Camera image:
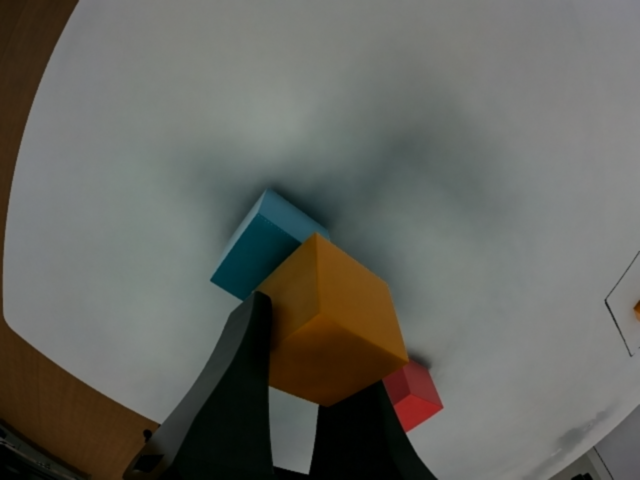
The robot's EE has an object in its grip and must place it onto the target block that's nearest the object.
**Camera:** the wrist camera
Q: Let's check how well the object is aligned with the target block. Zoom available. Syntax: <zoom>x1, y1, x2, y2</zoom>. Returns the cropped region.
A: <zoom>130, 90, 510, 470</zoom>
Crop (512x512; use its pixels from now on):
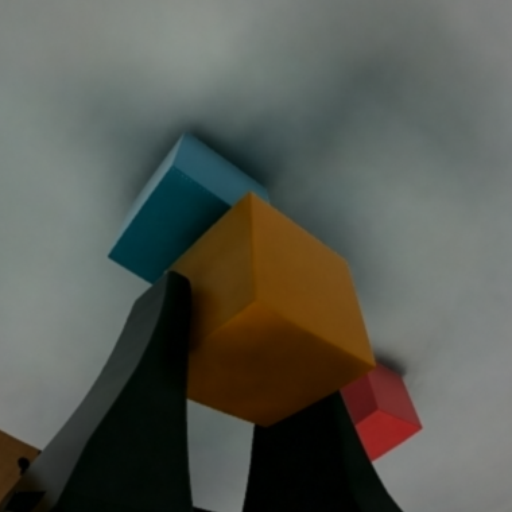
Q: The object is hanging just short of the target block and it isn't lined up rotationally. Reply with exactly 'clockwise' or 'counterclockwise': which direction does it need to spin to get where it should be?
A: counterclockwise
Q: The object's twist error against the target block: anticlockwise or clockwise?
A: The twist error is clockwise.
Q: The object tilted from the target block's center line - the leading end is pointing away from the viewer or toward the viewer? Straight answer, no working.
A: Toward
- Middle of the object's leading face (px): (255, 267)
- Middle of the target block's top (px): (189, 249)
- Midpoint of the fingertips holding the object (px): (237, 319)
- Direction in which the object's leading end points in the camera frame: [-0.04, -0.56, 0.83]
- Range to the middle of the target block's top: 13.5 cm
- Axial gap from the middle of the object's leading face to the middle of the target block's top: 0.84 cm
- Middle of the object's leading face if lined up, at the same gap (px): (187, 263)
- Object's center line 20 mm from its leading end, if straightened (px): (260, 308)
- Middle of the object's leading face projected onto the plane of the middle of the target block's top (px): (253, 252)
